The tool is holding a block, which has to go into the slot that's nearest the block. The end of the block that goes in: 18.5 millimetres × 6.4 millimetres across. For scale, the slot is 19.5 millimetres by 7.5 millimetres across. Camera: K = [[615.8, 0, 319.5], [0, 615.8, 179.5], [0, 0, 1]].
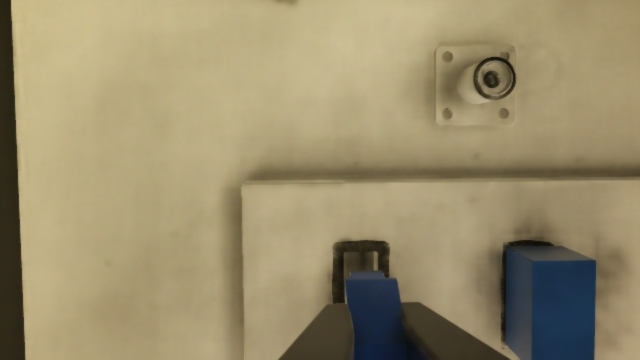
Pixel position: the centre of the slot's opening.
(361, 296)
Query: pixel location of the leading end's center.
(366, 315)
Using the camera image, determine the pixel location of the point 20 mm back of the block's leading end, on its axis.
(375, 356)
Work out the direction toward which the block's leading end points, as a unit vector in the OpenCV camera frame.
[-0.01, -0.13, 0.99]
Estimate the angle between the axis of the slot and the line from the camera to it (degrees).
15 degrees
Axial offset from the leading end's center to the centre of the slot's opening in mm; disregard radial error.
Unclear when looking along the axis: roughly 3 to 17 mm. A side view would help.
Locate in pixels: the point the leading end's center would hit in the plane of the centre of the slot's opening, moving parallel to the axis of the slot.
(363, 305)
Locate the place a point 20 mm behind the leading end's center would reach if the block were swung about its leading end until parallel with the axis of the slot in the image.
(376, 349)
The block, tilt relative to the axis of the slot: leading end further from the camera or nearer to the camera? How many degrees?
nearer, 3 degrees
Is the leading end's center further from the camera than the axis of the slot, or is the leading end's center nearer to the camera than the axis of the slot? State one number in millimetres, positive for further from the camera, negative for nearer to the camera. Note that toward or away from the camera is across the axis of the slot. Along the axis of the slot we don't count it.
+1.9
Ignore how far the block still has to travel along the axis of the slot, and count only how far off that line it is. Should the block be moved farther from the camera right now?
No
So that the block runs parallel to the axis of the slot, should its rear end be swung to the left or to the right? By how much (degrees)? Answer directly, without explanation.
right, 1 degree
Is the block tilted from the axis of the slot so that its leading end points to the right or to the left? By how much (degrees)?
right, 1 degree
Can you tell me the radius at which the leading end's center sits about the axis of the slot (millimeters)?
1.9 mm
